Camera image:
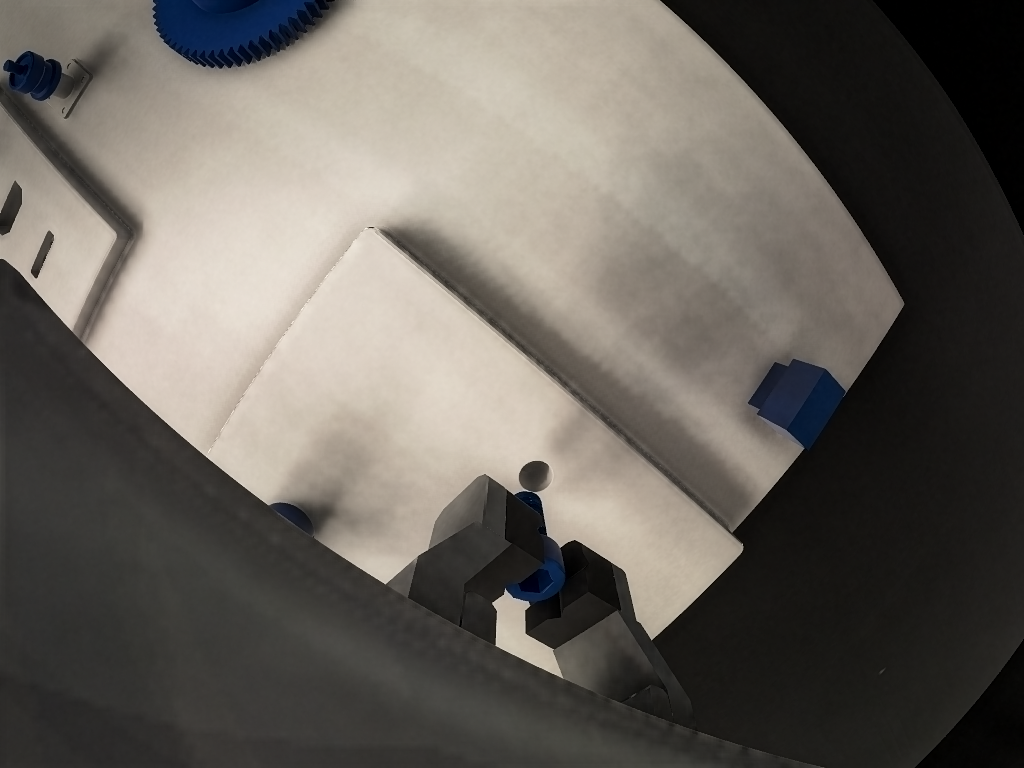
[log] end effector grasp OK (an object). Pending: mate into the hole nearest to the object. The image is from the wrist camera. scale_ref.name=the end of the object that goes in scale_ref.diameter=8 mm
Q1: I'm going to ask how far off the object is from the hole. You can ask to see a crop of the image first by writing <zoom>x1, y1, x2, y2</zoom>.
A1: <zoom>470, 430, 580, 540</zoom>
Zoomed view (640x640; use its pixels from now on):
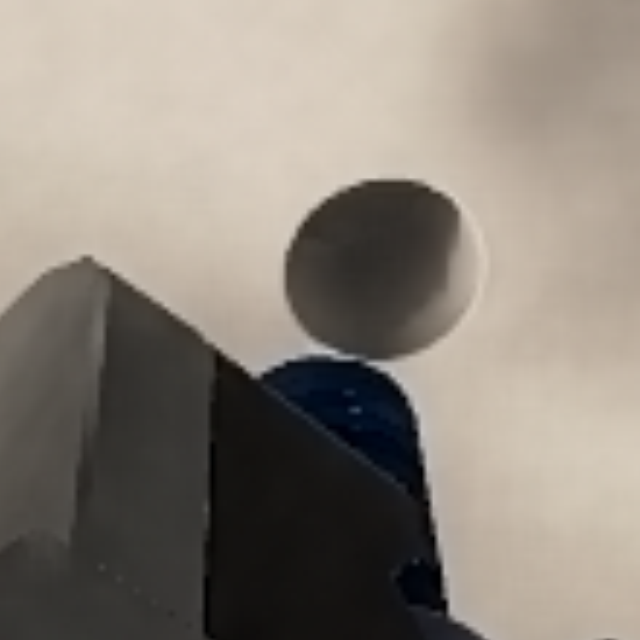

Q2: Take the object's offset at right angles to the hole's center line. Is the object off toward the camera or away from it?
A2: away
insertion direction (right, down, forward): [-0.10, -0.22, 0.97]
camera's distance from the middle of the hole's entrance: 13.3 cm
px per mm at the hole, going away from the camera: 19.6
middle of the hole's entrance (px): [384, 271]
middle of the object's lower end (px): [320, 427]
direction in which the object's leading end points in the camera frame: [-0.04, -0.34, 0.94]
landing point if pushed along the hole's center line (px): [289, 315]

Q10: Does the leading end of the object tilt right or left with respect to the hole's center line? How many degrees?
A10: right, 5.0°

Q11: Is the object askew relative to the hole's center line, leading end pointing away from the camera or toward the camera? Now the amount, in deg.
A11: toward, 5.9°

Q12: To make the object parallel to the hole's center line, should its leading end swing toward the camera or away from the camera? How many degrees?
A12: away, 5.9°
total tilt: 7.7°
